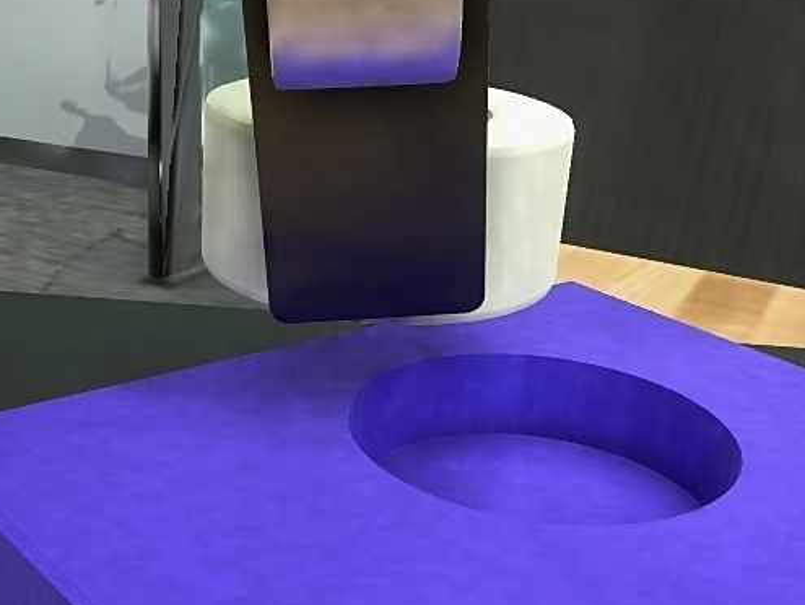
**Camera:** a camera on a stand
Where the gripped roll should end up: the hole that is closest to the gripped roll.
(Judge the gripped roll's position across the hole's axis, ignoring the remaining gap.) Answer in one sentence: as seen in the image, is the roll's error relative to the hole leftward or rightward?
Its error is leftward.
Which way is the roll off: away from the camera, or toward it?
away
